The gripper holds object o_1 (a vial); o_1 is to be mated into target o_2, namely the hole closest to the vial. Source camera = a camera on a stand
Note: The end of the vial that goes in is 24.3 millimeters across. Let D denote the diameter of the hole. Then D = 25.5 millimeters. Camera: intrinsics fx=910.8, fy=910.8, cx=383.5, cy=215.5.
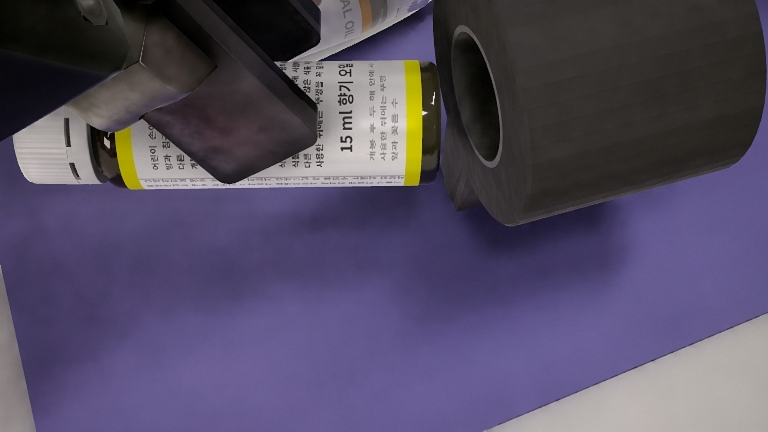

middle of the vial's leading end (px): (436, 123)
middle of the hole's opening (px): (475, 97)
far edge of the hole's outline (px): (458, 102)
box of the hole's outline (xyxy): [453, 31, 500, 161]
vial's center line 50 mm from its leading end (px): (174, 124)
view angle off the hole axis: 74°
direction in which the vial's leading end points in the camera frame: [1.00, -0.01, 0.04]
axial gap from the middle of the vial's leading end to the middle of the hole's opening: 8 mm
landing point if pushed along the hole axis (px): (475, 113)
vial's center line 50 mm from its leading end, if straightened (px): (178, 186)
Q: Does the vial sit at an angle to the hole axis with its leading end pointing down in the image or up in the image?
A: down
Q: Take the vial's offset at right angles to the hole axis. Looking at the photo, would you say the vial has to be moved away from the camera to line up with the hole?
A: No
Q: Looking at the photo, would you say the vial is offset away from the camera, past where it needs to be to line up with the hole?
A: Yes
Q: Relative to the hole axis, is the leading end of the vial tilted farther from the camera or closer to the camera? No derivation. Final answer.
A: closer
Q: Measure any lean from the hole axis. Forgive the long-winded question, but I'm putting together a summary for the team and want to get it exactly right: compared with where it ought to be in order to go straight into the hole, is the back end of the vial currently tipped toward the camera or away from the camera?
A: Away
